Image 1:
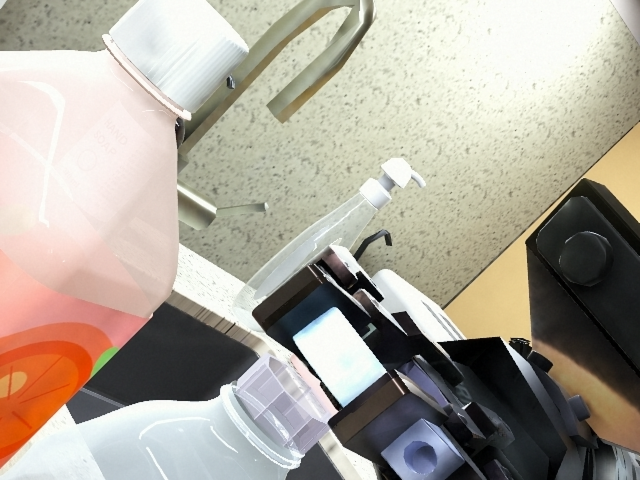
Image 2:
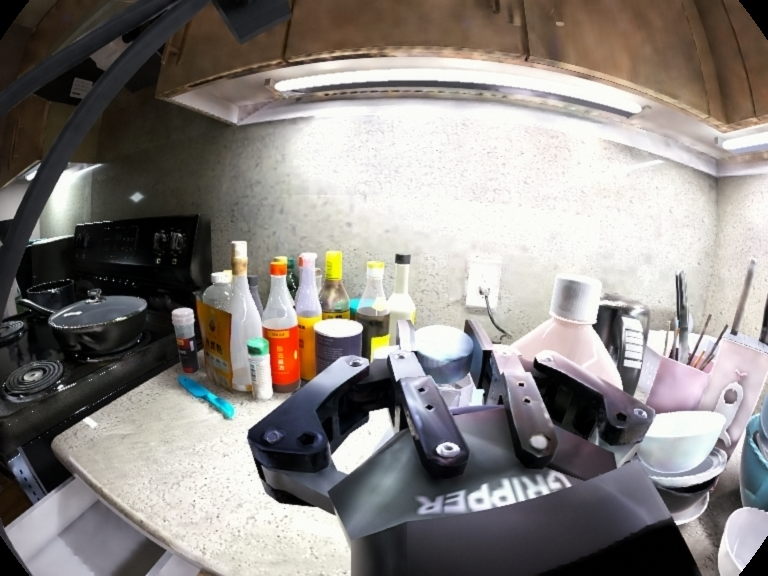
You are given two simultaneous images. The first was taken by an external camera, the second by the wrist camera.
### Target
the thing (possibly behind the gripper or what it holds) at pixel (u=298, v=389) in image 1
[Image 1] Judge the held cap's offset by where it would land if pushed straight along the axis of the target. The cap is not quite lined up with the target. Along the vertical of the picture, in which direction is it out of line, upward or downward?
Downward
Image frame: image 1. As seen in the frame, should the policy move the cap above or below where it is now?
Above
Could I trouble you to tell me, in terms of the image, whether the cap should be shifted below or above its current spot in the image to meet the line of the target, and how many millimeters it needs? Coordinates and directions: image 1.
Above, 5.1 mm
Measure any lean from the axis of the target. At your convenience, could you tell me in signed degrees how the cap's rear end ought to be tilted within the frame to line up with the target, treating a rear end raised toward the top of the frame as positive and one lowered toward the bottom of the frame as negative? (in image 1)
+6°
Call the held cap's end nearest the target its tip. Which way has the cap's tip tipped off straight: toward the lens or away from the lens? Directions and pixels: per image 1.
Toward the lens, by 10°.
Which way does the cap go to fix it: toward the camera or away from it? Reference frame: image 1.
Away from the camera, 3.8 mm.
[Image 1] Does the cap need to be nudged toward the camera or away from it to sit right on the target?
Away from it
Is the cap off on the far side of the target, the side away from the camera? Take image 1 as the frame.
No
